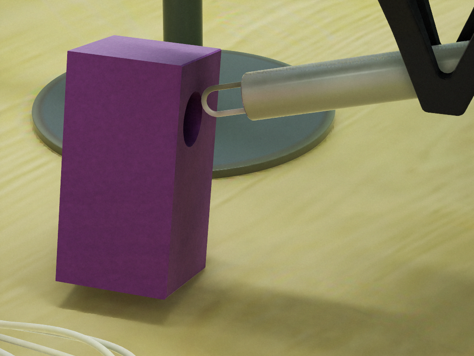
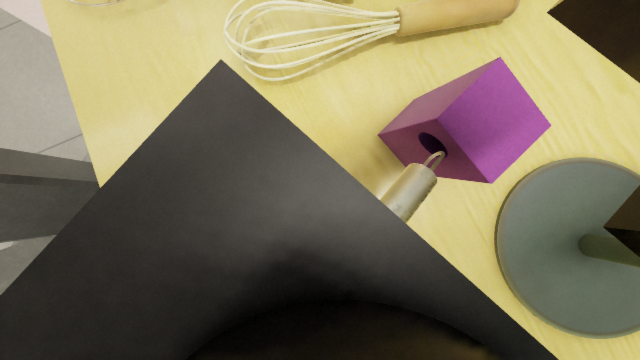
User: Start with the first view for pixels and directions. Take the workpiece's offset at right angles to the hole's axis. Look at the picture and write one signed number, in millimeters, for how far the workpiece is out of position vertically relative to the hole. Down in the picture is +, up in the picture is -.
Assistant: -6.3 mm

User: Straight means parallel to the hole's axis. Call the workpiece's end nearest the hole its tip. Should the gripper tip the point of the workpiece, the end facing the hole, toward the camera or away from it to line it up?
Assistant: Toward the camera

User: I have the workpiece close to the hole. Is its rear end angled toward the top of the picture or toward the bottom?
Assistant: Top

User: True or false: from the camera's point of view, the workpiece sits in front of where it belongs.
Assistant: False

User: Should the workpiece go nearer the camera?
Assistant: Yes
